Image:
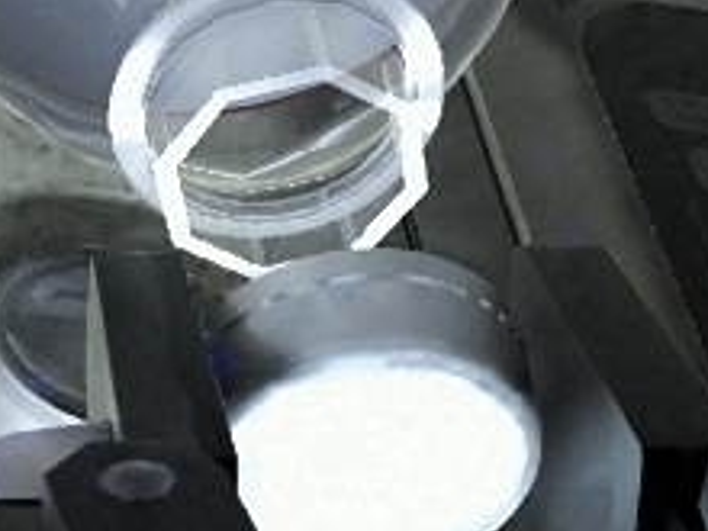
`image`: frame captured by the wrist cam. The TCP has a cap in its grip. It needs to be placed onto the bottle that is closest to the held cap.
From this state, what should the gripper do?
Shift the cap 0.0087 m to the near side. Then slide it straight on.
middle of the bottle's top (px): (292, 178)
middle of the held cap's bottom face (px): (343, 376)
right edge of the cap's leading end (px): (521, 336)
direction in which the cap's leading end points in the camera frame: [-0.01, -0.72, 0.70]
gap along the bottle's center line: 0.0153 m
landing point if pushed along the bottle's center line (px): (314, 252)
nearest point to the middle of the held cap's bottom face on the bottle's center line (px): (321, 302)
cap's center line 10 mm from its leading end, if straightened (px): (365, 466)
